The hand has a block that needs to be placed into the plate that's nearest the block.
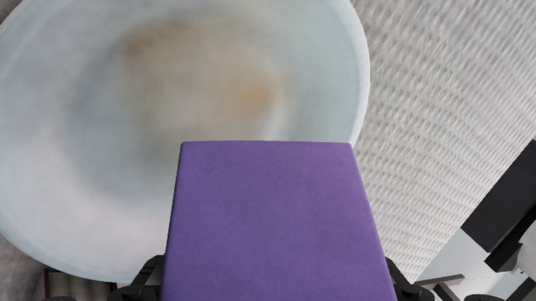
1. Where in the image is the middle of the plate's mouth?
(202, 153)
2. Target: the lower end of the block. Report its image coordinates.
(263, 190)
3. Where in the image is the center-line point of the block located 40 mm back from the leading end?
(265, 280)
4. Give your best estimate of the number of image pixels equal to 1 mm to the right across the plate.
2.3
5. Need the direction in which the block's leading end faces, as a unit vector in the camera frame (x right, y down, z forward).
[-0.03, -0.78, 0.63]
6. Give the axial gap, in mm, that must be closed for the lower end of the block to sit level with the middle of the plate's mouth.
21.9 mm
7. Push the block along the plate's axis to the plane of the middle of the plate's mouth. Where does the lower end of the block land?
(243, 160)
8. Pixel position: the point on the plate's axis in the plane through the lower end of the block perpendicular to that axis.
(219, 184)
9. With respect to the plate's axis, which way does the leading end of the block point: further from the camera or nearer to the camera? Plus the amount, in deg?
nearer, 4 deg
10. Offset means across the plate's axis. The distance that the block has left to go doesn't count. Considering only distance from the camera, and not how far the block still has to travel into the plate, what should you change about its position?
Move it closer to the camera
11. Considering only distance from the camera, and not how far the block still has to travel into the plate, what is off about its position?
It is too far from the camera
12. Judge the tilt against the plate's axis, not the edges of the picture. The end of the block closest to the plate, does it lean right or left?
It leans right.
